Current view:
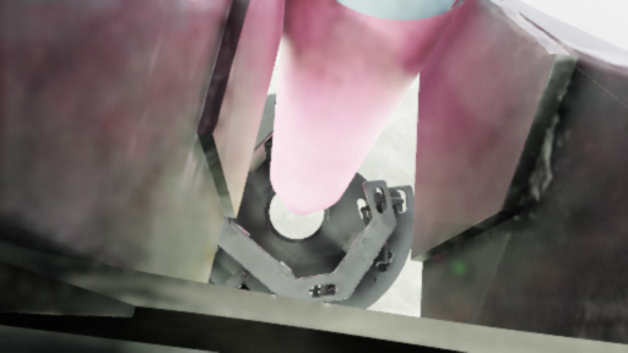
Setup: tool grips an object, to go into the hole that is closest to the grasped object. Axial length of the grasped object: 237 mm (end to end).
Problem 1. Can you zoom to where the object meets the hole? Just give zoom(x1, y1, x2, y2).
zoom(220, 130, 370, 280)
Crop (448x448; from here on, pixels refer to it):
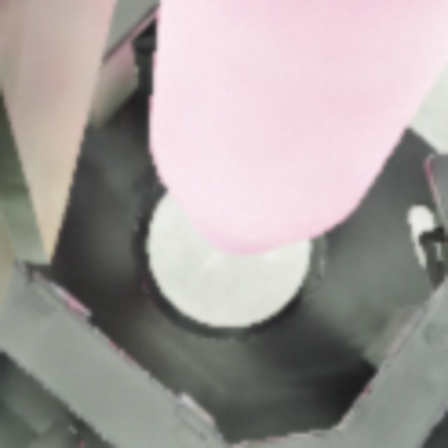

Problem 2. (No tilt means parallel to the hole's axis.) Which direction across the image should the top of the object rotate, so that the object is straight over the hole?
Left

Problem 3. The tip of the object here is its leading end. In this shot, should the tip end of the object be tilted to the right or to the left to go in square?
It should be tilted to the right.

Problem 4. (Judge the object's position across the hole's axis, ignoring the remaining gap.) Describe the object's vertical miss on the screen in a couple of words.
Too far up

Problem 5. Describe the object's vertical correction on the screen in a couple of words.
Move it down

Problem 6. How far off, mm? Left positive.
-1.5 mm

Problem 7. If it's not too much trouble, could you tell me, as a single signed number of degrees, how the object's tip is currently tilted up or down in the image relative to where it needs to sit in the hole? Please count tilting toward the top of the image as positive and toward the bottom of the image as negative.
-10°

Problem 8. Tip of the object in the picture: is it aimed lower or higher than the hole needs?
lower
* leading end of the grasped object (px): (241, 207)
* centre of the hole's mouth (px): (228, 243)
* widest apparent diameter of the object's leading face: 105 px
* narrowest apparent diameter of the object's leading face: 98 px
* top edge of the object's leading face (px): (240, 156)
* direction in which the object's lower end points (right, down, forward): [-0.12, 0.32, 0.94]
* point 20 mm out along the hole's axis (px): (234, 232)

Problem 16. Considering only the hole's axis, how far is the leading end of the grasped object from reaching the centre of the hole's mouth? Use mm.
Can't tell exactly when looking along the axis: roughly 5 to 32 mm. A side view would help.
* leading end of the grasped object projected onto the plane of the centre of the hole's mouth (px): (237, 214)
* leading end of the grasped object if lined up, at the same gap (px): (231, 237)
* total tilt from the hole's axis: 10 deg
